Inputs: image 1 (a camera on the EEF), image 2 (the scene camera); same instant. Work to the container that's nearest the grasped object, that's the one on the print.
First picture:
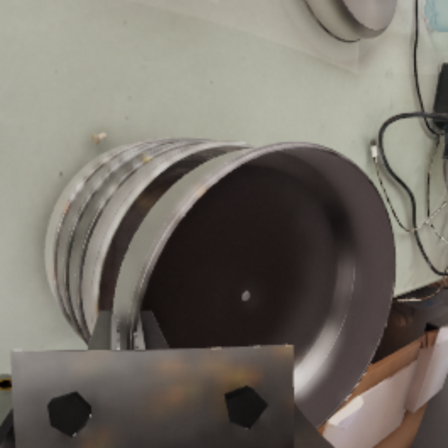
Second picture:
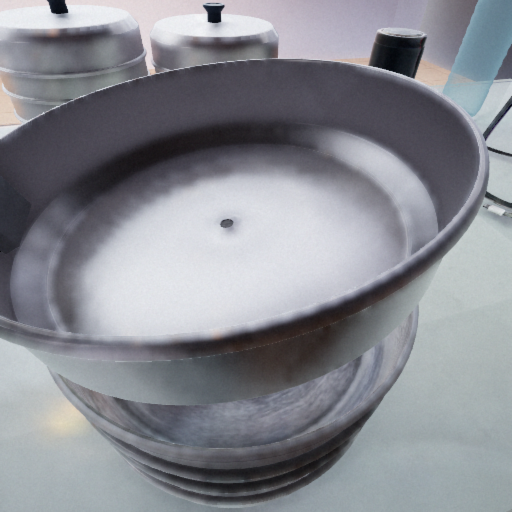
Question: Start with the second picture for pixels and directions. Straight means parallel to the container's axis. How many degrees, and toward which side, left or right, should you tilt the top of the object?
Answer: 7 degrees, right

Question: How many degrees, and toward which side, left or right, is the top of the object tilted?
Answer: 7 degrees, left

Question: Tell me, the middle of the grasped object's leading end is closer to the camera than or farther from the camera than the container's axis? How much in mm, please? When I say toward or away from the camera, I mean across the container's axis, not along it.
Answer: closer, 0.4 mm

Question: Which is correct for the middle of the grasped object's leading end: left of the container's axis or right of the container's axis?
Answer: left
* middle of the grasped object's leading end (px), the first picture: x=244, y=295
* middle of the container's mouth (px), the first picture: x=225, y=284
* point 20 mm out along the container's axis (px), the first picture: x=249, y=295
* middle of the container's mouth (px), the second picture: x=233, y=258
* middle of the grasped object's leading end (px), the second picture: x=227, y=226
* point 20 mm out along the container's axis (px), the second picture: x=232, y=222
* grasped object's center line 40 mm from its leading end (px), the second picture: x=207, y=129
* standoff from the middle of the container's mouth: 18.4 mm
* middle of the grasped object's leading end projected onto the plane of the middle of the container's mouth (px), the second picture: x=228, y=259
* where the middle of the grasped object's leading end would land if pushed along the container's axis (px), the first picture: x=222, y=284

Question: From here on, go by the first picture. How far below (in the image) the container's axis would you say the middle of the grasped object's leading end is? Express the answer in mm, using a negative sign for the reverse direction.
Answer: 0.9

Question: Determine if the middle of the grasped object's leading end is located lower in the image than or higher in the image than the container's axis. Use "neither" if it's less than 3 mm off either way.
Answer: neither
